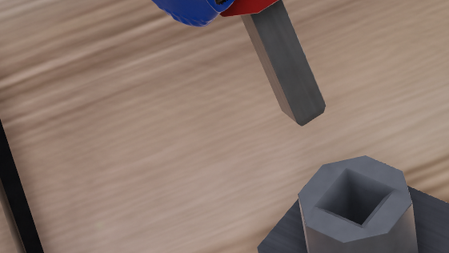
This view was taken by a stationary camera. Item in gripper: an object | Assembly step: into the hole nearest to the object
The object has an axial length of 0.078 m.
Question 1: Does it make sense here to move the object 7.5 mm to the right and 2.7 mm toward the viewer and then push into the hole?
Not yet. Tilt the object's back end 12° to the right and 11° toward the viewer, pivoting on its lower end. Turn it 23° anticlockwise, as seen from its back end. Then make that move, and push it straight in.
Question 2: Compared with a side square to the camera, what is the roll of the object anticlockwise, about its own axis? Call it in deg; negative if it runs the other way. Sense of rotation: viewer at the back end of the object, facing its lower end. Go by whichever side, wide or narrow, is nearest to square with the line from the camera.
+17
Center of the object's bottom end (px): x=307, y=114
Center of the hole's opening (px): x=354, y=197
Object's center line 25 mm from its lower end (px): x=268, y=23
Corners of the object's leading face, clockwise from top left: x=285, y=117, x=312, y=99, x=328, y=112, x=301, y=130
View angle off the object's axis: 56°
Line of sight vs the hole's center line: 42°
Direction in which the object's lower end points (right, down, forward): [0.33, 0.75, 0.58]
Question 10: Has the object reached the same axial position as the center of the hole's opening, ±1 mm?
No
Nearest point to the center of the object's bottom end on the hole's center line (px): x=343, y=118
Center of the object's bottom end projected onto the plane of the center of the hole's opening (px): x=319, y=193
